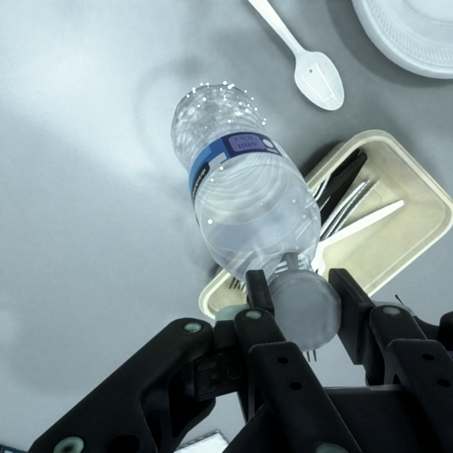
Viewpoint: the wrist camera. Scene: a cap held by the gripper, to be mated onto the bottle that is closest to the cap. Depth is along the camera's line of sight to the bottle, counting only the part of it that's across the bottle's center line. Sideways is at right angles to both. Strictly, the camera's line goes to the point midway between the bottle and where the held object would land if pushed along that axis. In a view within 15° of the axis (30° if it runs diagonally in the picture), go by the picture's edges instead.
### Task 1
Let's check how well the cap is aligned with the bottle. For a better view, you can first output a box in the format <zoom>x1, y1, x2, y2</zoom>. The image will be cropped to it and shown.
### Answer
<zoom>230, 240, 360, 370</zoom>
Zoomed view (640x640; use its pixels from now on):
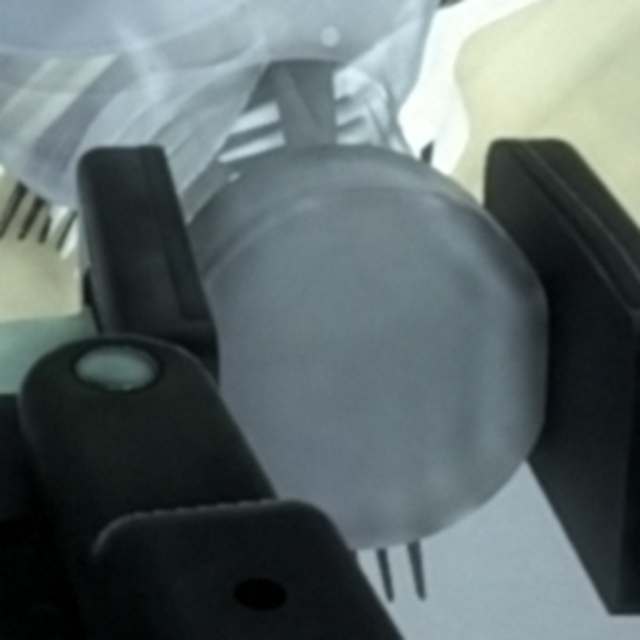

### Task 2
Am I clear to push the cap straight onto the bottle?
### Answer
No. Swing the cap's back end 26° away from the viewer, pivoting on its leading end. Then slide it straight on.

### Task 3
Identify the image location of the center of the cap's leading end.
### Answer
x=334, y=315

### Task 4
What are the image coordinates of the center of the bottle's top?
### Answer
x=303, y=238

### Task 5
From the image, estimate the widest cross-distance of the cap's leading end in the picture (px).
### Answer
366

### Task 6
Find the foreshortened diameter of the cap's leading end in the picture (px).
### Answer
343

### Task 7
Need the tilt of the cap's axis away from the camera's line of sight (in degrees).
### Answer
24

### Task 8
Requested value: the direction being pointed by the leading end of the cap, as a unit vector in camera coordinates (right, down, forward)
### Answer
[-0.02, -0.18, 0.98]

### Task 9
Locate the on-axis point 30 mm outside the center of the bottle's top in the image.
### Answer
x=438, y=520

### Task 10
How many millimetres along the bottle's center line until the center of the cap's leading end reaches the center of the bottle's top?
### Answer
8.9 mm

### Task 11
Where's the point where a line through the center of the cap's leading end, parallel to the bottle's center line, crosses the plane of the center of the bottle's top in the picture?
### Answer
x=299, y=240
